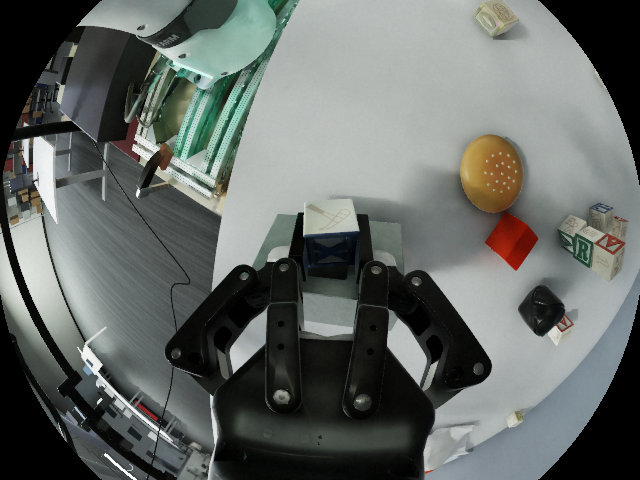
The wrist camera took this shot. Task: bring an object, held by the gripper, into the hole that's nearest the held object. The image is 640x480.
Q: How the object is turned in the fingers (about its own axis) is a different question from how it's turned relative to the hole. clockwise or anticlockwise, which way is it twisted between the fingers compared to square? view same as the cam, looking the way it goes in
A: anticlockwise

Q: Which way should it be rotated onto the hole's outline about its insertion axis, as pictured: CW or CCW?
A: CW

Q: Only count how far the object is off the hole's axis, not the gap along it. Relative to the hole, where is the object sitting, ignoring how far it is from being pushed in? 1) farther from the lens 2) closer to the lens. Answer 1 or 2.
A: 1

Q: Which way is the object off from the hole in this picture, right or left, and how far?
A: Right, 4.2 mm

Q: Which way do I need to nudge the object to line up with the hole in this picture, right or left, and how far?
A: Left, 4.2 mm

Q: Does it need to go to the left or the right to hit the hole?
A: left
